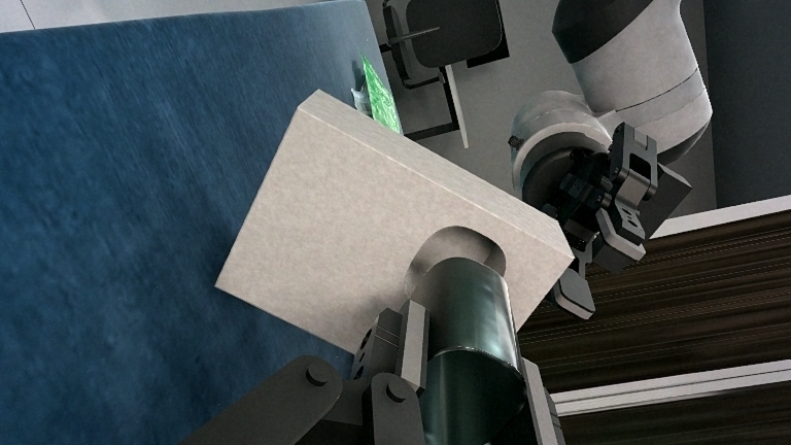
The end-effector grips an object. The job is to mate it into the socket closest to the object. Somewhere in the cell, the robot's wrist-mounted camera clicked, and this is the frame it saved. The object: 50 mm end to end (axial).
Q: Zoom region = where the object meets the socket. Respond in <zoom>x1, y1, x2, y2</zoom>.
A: <zoom>290, 145, 590, 445</zoom>
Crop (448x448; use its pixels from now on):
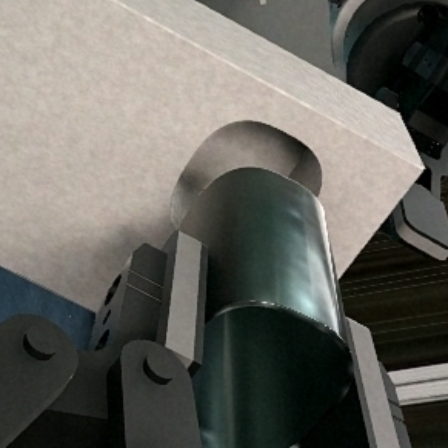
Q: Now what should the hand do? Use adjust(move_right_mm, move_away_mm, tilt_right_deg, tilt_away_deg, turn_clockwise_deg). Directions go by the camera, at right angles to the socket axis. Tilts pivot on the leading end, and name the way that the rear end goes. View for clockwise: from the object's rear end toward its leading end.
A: adjust(-0.3, -4.7, 1, -2, 0)
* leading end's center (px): [247, 235]
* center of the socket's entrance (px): [244, 194]
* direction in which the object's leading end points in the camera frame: [0.09, -0.42, 0.90]
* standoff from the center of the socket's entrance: 11.4 mm
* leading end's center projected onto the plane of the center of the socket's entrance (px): [246, 211]
